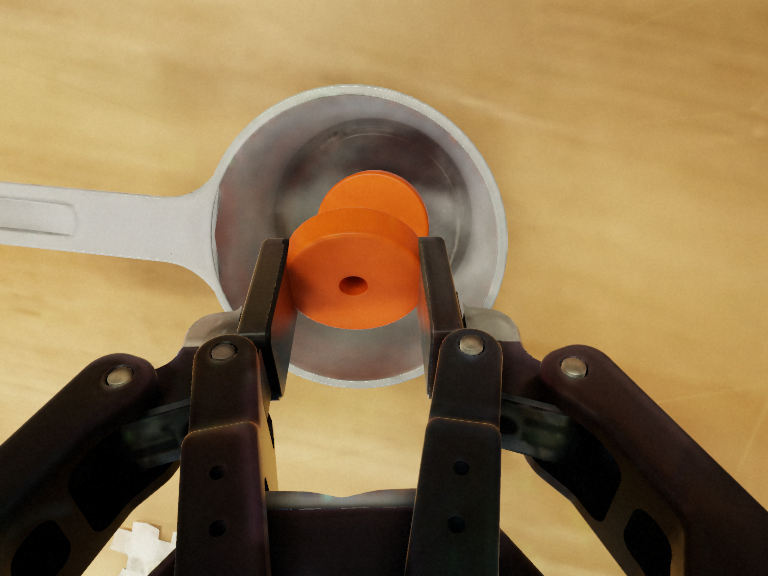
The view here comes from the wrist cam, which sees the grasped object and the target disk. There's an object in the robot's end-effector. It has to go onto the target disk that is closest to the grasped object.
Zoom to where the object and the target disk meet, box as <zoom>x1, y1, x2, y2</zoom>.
<zoom>240, 130, 470, 360</zoom>
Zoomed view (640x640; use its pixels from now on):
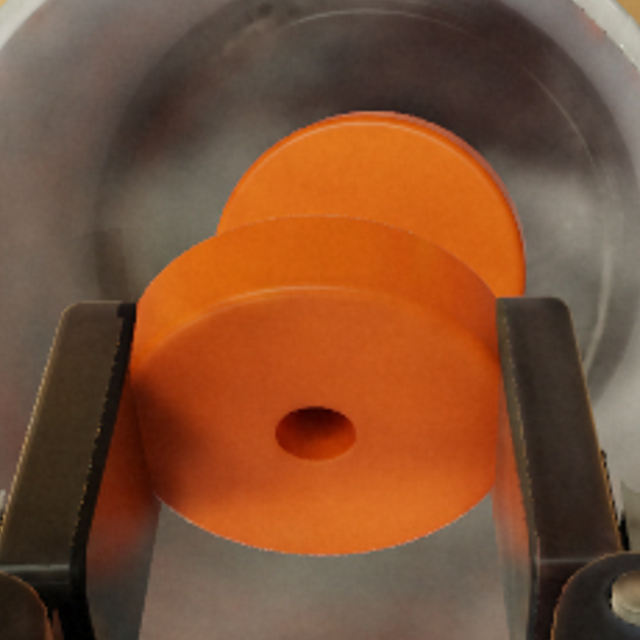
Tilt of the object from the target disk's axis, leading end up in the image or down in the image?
Up
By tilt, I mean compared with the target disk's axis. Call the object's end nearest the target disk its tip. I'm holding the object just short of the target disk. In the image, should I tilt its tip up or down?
Down
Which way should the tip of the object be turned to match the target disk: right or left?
Right
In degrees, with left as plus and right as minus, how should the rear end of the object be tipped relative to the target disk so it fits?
+5°
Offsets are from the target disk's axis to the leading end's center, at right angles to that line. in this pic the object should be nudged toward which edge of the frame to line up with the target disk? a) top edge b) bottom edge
a
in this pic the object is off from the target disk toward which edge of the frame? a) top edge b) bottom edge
b
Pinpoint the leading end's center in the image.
x=321, y=358
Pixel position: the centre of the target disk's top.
x=366, y=277
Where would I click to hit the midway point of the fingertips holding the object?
x=322, y=375
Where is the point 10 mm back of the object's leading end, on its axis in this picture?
x=319, y=436
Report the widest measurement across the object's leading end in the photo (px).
387 px
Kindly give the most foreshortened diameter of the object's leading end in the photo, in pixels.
272 px
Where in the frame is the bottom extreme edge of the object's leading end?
x=326, y=483
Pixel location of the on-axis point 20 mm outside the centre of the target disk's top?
x=345, y=307
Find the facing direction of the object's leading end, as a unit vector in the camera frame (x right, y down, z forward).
[-0.02, -0.75, 0.66]
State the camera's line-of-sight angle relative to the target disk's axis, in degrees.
11°
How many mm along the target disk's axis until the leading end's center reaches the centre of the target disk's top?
Can't tell exactly from nearly end-on: probably 24 to 44 mm. A look from the side would help.
